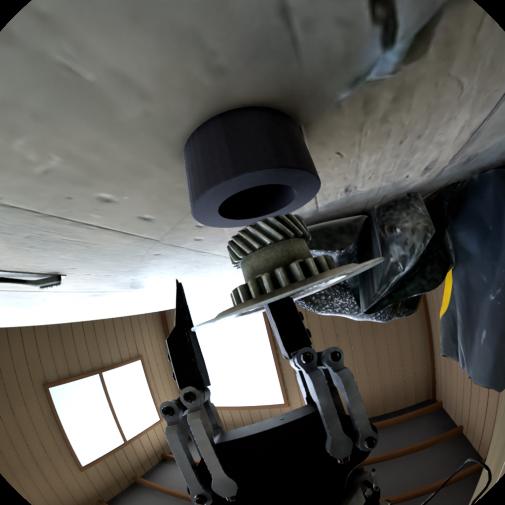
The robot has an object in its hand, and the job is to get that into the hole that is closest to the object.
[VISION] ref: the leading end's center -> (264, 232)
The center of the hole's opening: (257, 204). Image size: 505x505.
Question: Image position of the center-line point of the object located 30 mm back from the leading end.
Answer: (282, 280)
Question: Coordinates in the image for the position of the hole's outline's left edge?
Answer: (219, 214)
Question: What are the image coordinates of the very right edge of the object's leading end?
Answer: (301, 219)
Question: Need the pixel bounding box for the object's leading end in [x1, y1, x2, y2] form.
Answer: [226, 211, 301, 249]
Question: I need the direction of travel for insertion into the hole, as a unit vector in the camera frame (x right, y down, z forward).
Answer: [-0.23, -0.96, 0.18]
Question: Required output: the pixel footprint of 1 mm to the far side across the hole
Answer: 0.6
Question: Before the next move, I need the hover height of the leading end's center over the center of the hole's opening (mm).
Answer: 18.2 mm
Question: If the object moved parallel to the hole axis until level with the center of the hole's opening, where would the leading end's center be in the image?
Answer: (257, 204)
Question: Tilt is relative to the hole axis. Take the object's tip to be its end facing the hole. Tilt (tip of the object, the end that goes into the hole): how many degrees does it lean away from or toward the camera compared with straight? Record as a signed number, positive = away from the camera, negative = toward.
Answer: 5°
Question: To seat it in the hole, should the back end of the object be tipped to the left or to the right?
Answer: left
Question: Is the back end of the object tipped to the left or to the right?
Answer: right
